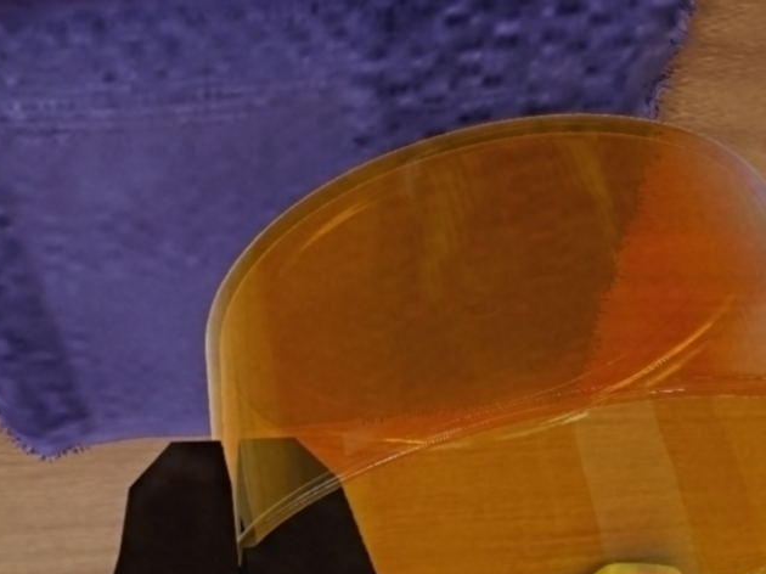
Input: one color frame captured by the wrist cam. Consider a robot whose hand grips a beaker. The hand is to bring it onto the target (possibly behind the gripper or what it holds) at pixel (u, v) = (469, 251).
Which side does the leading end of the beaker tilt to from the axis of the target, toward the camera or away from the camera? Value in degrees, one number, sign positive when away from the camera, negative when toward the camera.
-4
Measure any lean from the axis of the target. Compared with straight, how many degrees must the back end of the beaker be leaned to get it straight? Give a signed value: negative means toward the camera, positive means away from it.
-4°
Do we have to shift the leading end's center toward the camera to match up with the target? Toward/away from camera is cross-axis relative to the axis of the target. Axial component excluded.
Yes
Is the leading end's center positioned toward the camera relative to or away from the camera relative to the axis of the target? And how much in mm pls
2 mm away
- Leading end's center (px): [484, 303]
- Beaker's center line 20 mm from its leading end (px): [517, 426]
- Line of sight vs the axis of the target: 52 degrees
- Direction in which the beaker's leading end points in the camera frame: [-0.13, -0.84, 0.52]
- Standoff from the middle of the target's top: 9 mm
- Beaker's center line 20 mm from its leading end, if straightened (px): [520, 421]
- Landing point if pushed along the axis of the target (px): [470, 258]
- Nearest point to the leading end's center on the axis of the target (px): [483, 297]
